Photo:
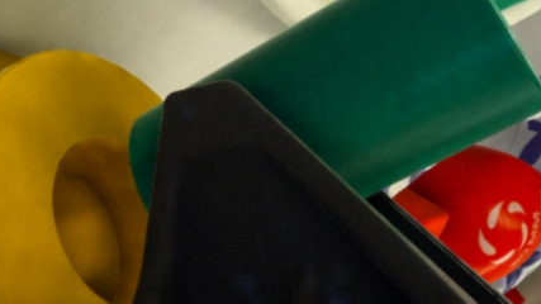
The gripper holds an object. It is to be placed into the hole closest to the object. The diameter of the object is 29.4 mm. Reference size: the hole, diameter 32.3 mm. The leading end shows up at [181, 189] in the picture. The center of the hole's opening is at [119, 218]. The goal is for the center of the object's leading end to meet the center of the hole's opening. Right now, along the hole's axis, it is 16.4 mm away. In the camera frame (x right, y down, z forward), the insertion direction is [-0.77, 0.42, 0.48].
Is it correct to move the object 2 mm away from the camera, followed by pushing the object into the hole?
Not yet. Swing the object's rear end 4° down in the image and 10° towards the camera, pivoting on its leading end. Then make that move, and push it straight in.
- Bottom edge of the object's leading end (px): [220, 269]
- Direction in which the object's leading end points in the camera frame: [-0.81, 0.49, 0.32]
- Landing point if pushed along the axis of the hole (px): [114, 219]
